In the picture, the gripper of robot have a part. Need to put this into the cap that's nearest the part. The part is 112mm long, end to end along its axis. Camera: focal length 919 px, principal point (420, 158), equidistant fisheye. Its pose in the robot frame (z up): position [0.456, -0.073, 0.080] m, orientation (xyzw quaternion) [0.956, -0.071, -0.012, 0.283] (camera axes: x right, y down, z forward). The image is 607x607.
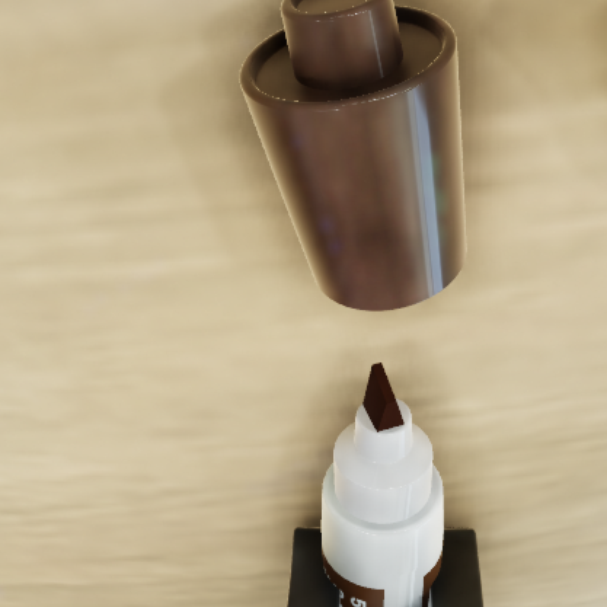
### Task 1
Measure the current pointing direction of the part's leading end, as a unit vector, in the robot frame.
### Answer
[0.18, 0.98, -0.02]
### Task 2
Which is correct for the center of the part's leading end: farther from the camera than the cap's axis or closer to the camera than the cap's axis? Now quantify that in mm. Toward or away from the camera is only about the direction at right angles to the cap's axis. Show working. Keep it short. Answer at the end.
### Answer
Leading end at (382, 373), cap at (389, 259)
Gap along the axis ≈ 19.5 mm
Pushed straight in, it lands at (350, 243)
Its miss has a component of 23.5 px farther from the camera
Scale that way ≈ 6.11 px/mm
Offset = 23.5 / 6.11 = 3.8 mm
Answer: 3.8 mm farther
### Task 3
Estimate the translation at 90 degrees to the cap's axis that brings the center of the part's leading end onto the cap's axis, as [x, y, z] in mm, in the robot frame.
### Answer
[4.1, 0.0, 3.2]
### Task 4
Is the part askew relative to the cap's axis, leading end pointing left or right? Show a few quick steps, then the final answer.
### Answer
Leading end at (382, 373)
50 mm back along its center line: (380, 596)
If it were straight, that would be at (438, 588)
The difference has a component of 58.2 px left
At about 6.48 px/mm, that's 58.2 / 6.48 = 9.0 mm
Its rear end leans asin(9.0 / 50) = 10° that way, so its leading end points right
Answer: right
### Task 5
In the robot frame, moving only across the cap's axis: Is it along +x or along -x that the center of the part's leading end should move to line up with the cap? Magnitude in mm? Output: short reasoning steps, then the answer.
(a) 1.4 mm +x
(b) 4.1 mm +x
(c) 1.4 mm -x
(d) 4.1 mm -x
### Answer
Move right ≈ 3.5 mm, along [0.99, 0.00, -0.17]
Move farther from the camera ≈ -3.8 mm, along [-0.17, 0.00, -0.99]
x: 3.5 × 0.99 + -3.8 × -0.17 = 4.1 mm
Answer: b
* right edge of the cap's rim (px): (458, 243)
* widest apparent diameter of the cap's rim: 140 px
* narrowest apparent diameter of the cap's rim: 88 px
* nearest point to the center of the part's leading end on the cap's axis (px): (418, 390)
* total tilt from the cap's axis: 10°
